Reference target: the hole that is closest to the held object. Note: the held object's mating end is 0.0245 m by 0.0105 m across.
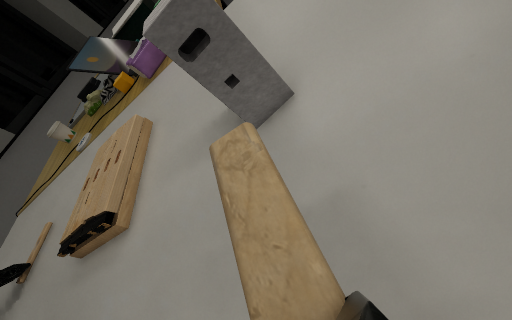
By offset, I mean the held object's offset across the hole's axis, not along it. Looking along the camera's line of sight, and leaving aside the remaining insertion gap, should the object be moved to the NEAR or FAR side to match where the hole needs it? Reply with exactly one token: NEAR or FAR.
NEAR

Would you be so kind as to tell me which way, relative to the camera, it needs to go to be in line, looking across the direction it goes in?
Toward the camera

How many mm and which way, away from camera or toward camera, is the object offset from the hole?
6.7 mm away from the camera.

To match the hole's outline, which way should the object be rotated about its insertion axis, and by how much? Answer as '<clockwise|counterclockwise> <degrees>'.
counterclockwise 12
